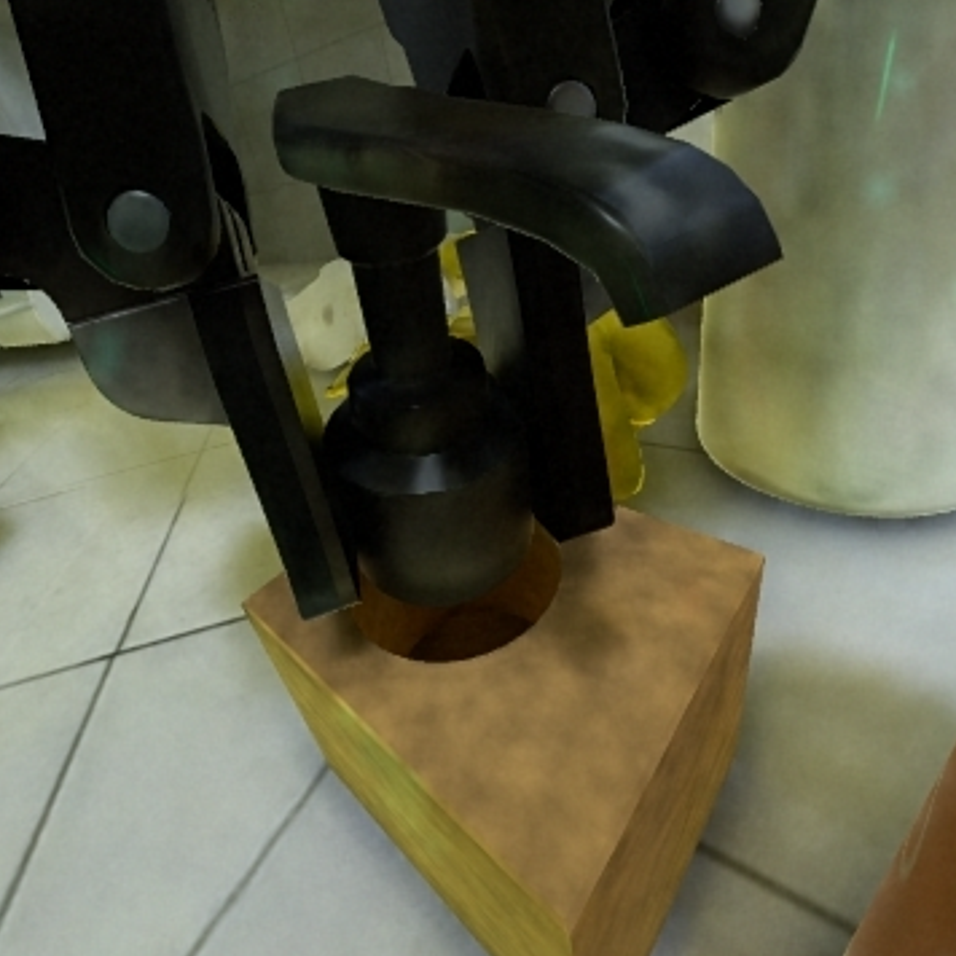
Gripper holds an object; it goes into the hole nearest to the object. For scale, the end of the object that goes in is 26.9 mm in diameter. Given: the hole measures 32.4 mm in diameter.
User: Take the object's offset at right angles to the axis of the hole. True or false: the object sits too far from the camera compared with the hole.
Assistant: True
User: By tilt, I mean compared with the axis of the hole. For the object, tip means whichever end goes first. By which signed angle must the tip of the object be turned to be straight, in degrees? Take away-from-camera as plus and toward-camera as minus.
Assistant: -9°
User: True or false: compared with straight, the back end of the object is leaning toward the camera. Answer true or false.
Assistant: true
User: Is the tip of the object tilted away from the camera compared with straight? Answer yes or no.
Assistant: yes
